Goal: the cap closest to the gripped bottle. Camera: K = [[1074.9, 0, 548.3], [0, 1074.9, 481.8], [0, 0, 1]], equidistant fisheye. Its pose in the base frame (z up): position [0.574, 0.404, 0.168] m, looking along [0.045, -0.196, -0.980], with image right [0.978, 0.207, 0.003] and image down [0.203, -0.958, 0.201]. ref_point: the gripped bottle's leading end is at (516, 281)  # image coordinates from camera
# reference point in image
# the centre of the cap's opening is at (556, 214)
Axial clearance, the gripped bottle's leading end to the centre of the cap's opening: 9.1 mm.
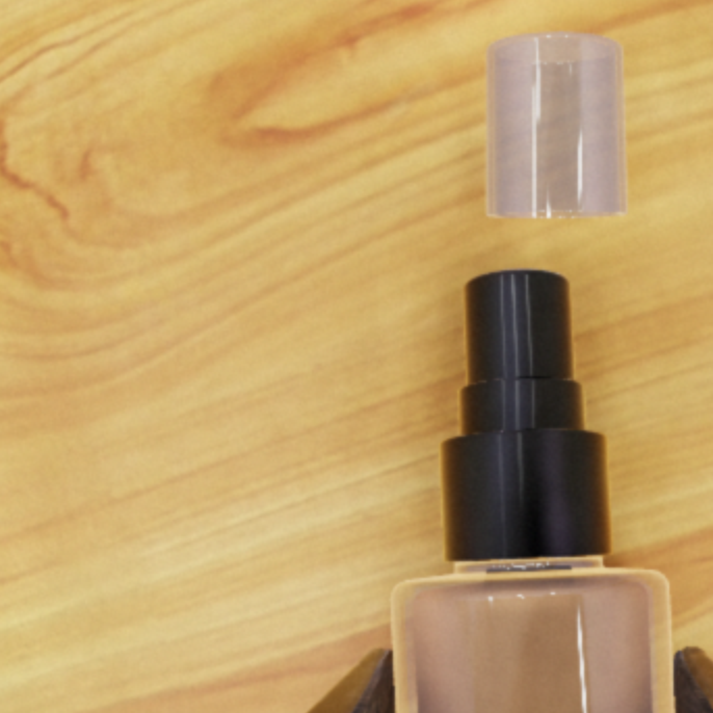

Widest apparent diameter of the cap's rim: 128 px
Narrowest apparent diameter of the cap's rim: 6 px
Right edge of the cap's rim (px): (621, 214)
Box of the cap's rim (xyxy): [493, 211, 621, 217]
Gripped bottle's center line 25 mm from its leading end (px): (524, 464)
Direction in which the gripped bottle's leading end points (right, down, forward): [-0.04, -1.00, 0.07]
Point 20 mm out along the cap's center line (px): (558, 358)
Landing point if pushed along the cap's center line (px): (515, 214)
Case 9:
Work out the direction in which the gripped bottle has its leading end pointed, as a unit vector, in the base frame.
[-0.24, 0.93, -0.27]
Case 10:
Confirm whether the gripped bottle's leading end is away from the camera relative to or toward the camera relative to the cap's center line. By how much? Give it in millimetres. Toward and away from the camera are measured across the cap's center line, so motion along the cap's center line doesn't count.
Can't tell exactly from this view: probably between 21.0 mm toward and 3.0 mm away. A closer look or another angle would help.
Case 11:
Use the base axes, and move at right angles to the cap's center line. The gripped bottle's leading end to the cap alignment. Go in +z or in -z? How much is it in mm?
Hard to tell from this view: probably between 24.0 mm -z and 2.0 mm +z. A closer look or another angle would help.
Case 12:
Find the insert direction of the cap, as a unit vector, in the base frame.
[-0.22, 0.98, 0.00]
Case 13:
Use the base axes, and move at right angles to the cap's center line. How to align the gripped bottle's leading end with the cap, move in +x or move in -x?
+x
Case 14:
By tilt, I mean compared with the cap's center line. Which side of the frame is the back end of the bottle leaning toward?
Right
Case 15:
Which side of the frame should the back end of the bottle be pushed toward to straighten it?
Left
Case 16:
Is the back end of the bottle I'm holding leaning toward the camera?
Yes.
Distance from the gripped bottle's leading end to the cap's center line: 5.9 mm
